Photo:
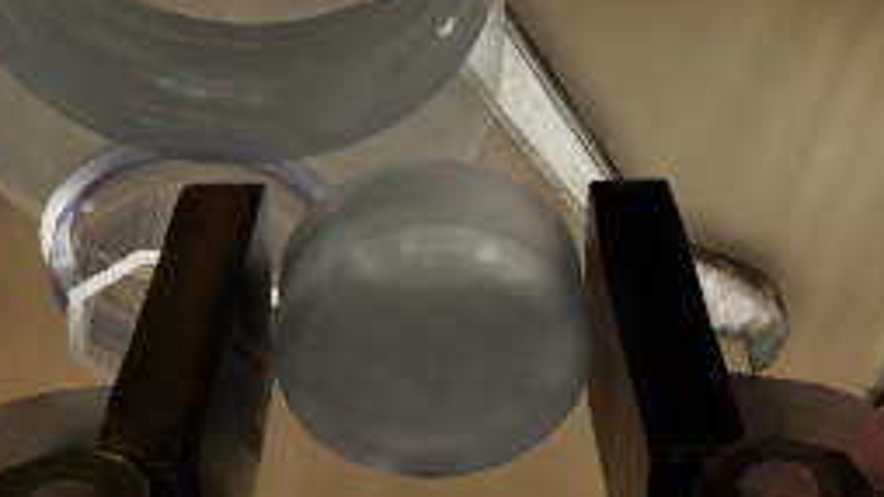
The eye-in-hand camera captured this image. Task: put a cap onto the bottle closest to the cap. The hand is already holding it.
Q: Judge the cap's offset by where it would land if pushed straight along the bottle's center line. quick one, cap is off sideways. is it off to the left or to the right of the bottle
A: to the right
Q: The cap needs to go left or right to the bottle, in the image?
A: Left
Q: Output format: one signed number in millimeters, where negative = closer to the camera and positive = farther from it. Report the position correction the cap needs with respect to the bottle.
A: 11.1
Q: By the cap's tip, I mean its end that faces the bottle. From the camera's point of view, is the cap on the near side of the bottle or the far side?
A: The near side.
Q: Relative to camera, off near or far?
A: Near
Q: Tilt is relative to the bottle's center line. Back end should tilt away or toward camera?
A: away
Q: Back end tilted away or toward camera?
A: toward
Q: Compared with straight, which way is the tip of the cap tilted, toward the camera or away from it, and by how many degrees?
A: Away from the camera, 7°
